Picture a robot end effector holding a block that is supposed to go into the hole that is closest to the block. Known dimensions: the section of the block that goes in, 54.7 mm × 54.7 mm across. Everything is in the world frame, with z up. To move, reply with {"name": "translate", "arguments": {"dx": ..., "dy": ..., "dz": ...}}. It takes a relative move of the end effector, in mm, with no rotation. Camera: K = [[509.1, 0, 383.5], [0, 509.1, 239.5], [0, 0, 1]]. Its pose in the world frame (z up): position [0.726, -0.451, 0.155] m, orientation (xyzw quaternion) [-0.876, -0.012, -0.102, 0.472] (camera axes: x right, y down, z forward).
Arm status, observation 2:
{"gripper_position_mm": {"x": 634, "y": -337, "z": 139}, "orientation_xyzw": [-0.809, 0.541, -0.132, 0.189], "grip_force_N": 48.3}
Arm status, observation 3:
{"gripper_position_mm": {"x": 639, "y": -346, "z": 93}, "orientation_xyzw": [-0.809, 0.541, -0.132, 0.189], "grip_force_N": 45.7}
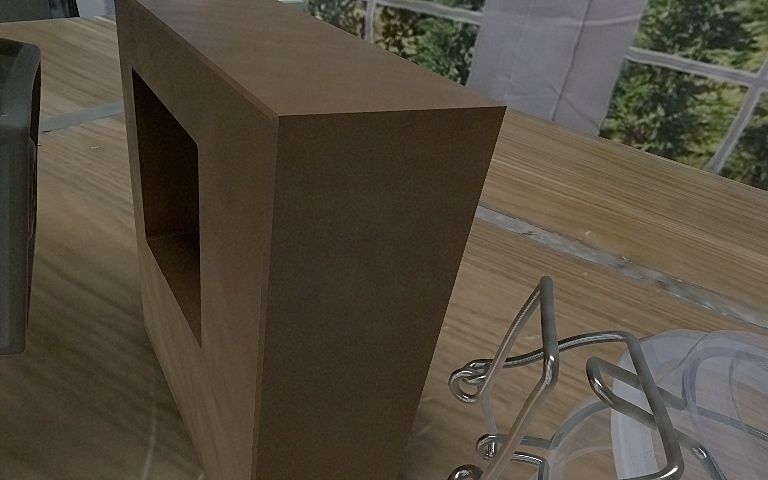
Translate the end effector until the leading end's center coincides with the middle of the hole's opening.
{"name": "translate", "arguments": {"dx": 27, "dy": 7, "dz": -4}}
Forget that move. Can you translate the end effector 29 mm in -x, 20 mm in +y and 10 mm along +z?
{"name": "translate", "arguments": {"dx": -29, "dy": 20, "dz": 10}}
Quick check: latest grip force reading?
45.7 N
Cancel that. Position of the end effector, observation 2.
{"x": 634, "y": -337, "z": 139}
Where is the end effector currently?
{"x": 639, "y": -346, "z": 93}
